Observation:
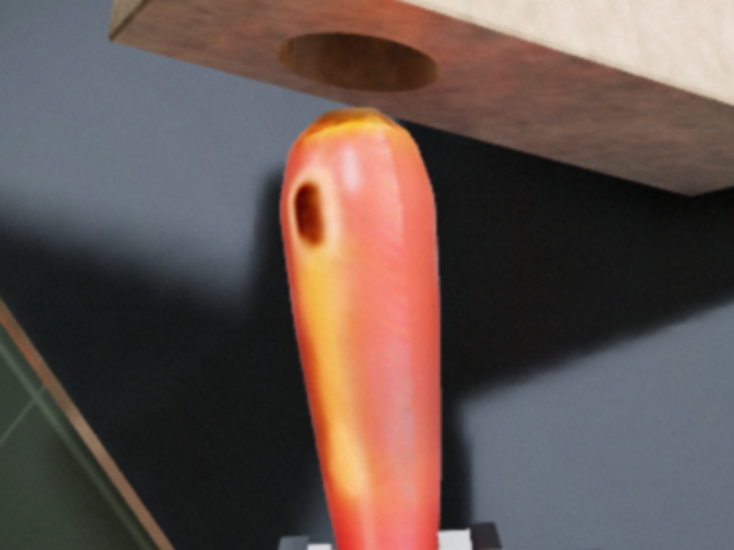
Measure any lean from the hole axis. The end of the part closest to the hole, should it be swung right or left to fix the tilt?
It should be swung right.

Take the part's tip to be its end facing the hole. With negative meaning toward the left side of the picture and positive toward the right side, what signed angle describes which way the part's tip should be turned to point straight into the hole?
+12°

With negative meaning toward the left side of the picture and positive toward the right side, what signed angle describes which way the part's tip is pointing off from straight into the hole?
-12°

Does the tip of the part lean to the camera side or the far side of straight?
It leans to the camera side, by 7°.

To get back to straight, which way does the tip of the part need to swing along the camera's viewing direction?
Away from the camera

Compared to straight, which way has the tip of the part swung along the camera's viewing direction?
Toward the camera
